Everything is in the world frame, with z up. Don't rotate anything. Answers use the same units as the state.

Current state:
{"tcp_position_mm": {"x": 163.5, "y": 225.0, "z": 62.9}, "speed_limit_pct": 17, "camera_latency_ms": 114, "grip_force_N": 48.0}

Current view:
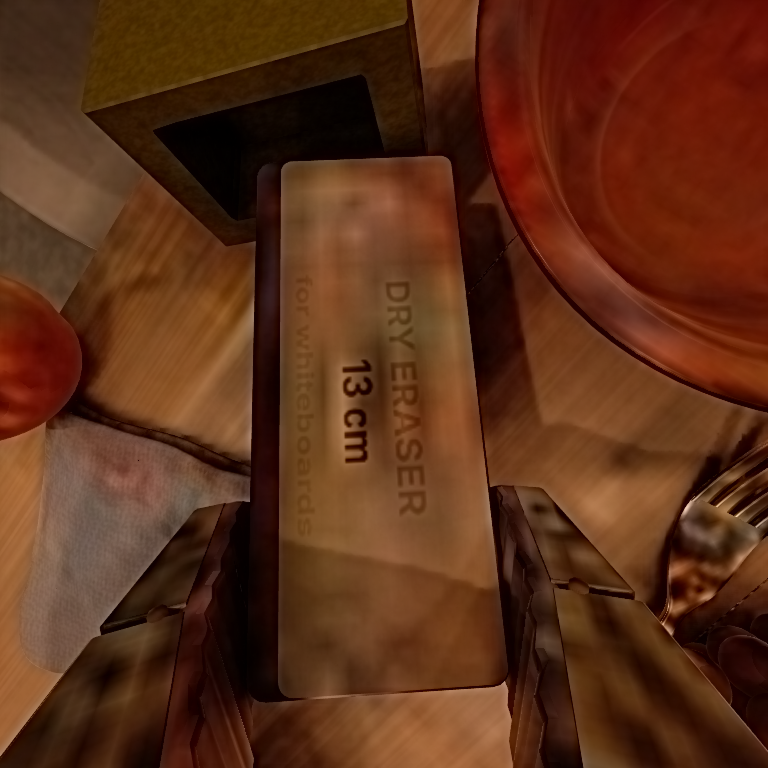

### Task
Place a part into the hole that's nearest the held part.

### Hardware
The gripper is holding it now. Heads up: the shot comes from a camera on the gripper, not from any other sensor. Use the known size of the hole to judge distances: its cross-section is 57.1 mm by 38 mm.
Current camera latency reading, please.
114 ms
